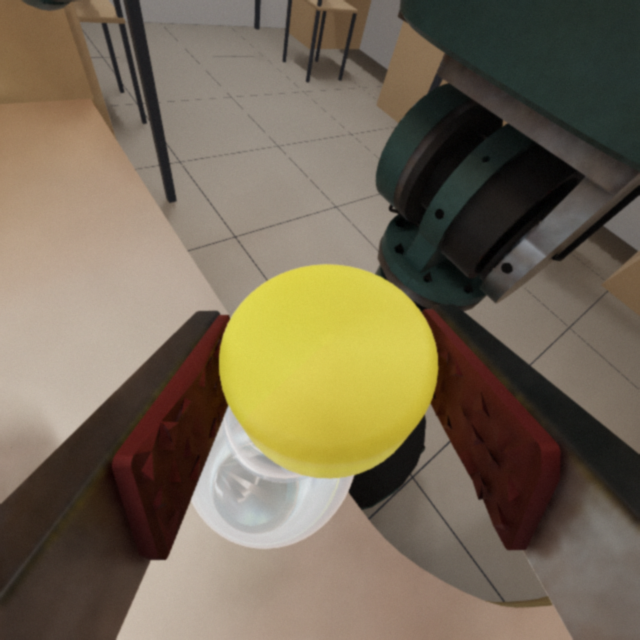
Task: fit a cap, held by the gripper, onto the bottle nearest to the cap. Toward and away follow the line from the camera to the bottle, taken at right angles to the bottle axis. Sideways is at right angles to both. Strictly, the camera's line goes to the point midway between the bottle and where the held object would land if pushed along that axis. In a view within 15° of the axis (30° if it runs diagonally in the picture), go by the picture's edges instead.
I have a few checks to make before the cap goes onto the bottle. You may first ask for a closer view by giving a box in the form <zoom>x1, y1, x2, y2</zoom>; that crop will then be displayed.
<zoom>190, 200, 490, 500</zoom>
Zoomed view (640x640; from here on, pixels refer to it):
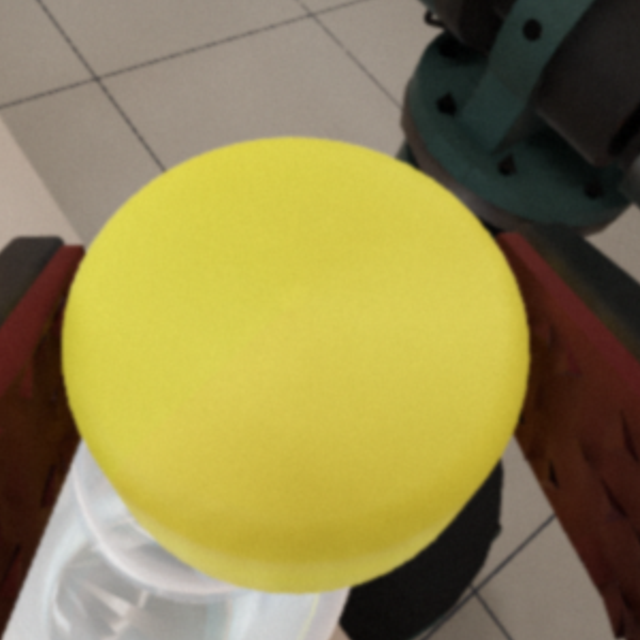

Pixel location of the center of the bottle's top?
[222, 414]

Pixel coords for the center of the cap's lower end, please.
[292, 380]

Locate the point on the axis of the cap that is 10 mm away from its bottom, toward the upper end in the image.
[293, 338]

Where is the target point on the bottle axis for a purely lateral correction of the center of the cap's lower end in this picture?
[245, 358]

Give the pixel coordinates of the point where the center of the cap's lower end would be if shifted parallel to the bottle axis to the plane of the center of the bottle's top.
[261, 433]

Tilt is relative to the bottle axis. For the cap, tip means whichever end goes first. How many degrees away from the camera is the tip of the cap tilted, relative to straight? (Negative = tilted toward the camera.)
6°

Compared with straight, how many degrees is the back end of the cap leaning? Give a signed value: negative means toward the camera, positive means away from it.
-6°

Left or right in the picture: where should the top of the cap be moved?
Right

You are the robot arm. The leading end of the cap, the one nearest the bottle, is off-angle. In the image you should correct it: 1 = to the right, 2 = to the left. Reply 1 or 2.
2
